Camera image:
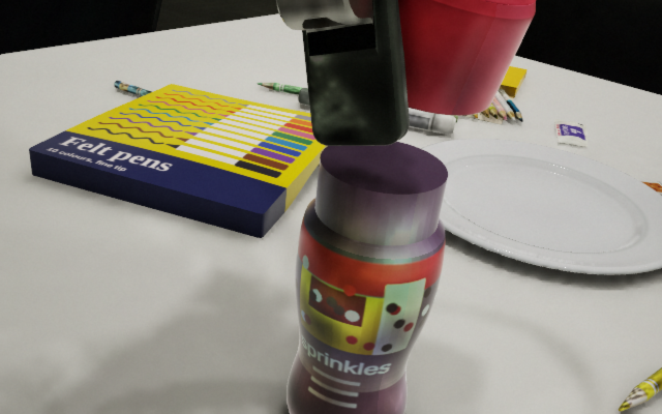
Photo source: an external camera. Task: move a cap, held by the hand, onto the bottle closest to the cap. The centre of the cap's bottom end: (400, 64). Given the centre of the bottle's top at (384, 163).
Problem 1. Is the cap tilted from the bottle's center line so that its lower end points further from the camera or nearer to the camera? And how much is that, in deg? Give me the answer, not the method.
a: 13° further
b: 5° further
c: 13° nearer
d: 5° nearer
b
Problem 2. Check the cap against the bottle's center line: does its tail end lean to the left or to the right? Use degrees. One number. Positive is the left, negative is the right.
-11
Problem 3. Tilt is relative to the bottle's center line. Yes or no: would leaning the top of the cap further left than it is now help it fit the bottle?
yes
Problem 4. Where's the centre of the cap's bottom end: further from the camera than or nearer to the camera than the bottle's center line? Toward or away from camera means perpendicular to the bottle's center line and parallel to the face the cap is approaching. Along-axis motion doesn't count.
Nearer
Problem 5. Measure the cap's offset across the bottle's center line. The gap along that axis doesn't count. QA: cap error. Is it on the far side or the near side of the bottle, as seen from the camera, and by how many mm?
Near side, 26.8 mm
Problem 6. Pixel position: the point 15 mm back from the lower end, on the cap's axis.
(420, 9)
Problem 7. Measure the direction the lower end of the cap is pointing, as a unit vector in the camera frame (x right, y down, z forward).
[-0.29, 0.79, 0.54]
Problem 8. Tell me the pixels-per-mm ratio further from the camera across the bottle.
1.2
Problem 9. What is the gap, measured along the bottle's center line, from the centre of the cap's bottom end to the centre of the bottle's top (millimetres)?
39.7 mm
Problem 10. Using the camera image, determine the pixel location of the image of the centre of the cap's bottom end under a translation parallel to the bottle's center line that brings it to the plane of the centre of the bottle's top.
(378, 199)
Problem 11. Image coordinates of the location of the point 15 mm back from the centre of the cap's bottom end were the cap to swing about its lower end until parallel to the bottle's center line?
(409, 6)
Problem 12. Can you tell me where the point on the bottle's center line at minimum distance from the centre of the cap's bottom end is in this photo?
(403, 41)
